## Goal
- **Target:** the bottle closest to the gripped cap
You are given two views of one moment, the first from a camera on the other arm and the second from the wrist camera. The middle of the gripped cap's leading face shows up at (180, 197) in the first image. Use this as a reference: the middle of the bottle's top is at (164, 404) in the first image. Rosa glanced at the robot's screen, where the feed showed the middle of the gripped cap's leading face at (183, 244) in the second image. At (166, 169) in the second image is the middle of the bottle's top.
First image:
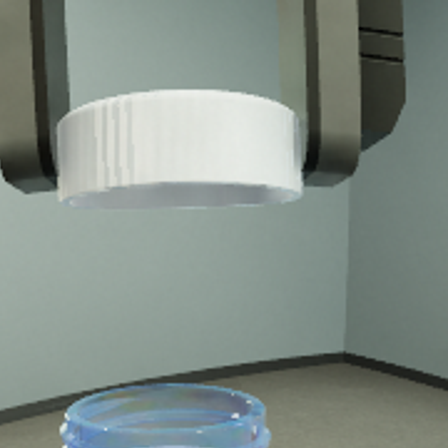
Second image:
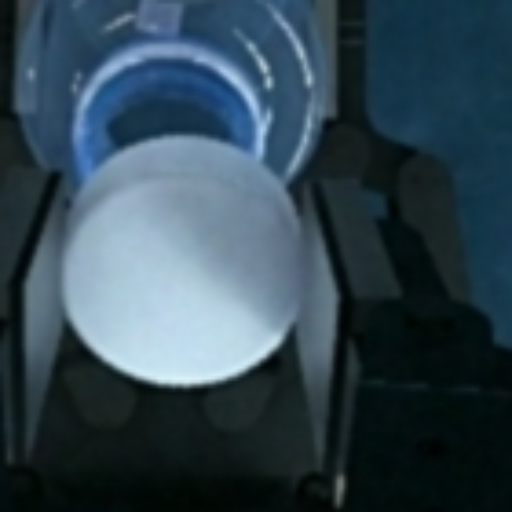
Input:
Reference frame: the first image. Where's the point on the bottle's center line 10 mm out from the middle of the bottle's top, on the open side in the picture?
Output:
(162, 335)
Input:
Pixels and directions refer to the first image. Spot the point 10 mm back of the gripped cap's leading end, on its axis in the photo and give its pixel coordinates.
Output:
(177, 128)
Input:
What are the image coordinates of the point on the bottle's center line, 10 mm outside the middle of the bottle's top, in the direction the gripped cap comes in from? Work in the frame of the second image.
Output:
(164, 198)
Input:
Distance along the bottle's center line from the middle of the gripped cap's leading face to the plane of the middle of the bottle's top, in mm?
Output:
29.2 mm
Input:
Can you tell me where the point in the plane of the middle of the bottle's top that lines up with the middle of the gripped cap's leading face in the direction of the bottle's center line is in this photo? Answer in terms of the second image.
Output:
(186, 153)
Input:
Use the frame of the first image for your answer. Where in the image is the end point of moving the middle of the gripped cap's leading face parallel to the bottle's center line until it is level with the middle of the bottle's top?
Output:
(186, 399)
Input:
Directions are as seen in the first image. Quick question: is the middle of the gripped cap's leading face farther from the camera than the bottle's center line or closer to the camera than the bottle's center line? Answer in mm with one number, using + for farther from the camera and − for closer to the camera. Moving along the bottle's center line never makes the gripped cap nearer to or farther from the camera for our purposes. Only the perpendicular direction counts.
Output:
3.0
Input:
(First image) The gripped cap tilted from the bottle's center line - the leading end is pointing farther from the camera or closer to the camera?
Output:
Closer
